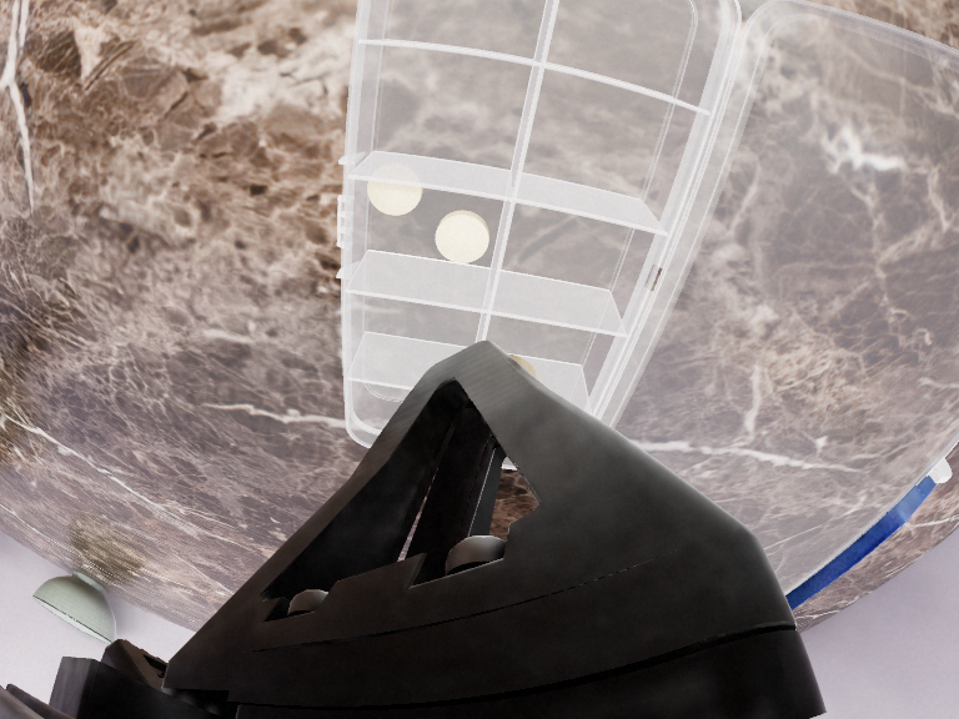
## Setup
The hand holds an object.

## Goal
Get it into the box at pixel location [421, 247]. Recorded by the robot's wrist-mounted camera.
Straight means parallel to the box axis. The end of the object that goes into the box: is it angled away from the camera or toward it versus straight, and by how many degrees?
Toward the camera, 7°
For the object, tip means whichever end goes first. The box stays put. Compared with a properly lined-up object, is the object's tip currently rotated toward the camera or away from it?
The tip is rotated 7° toward the camera.
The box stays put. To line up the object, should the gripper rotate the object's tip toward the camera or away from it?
Rotate the tip 7° away from the camera.
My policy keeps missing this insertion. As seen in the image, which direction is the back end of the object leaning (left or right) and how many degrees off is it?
Left, 11 degrees
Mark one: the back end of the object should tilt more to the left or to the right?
right
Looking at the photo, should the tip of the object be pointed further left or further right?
It should be pointed further left.
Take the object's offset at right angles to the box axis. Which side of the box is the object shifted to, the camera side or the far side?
The far side, 23.8 mm.
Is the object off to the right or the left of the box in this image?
The right
